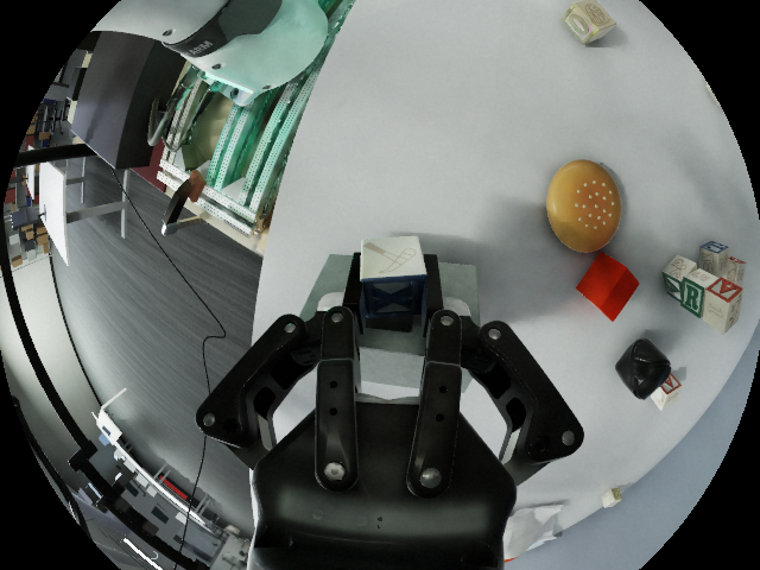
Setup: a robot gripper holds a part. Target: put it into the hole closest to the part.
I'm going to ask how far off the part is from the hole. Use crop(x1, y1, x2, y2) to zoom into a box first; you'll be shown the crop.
crop(300, 210, 450, 360)
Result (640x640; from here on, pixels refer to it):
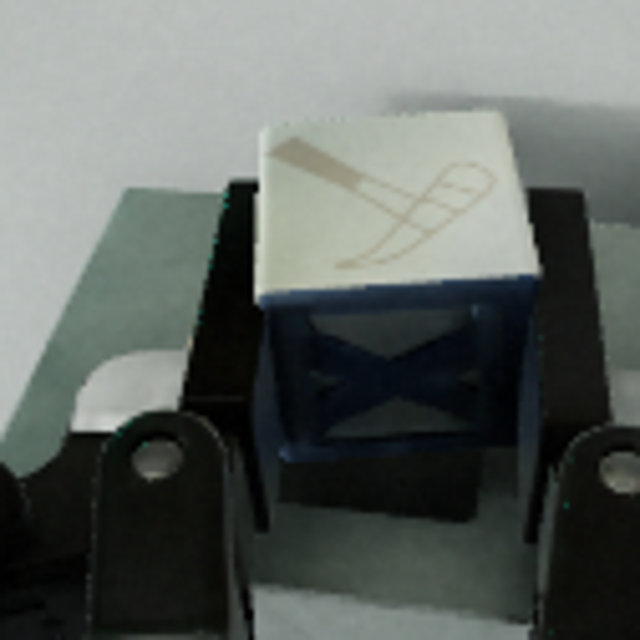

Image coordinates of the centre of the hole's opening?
(366, 407)

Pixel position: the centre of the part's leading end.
(396, 365)

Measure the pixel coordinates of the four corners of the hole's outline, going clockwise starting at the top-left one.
(275, 306), (502, 328), (474, 526), (214, 494)

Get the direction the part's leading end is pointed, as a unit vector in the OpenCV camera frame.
[0.05, 0.69, 0.72]

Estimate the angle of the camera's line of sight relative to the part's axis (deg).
42

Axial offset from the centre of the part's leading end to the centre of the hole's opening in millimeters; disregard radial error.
1.9 mm

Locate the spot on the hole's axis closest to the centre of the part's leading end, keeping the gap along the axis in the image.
(365, 397)

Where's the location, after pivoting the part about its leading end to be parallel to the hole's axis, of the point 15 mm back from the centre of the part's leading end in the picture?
(392, 282)

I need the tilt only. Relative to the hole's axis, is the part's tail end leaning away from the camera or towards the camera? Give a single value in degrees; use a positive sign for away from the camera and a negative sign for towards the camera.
0

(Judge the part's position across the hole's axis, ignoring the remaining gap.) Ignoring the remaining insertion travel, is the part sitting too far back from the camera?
Yes.

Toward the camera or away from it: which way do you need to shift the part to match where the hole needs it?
Toward

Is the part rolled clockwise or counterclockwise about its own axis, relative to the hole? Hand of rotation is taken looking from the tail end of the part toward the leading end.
Counterclockwise

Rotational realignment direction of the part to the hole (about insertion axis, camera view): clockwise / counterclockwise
clockwise

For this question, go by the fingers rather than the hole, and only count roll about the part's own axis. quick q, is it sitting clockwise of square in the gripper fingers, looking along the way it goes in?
no

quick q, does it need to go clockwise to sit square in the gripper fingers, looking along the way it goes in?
yes
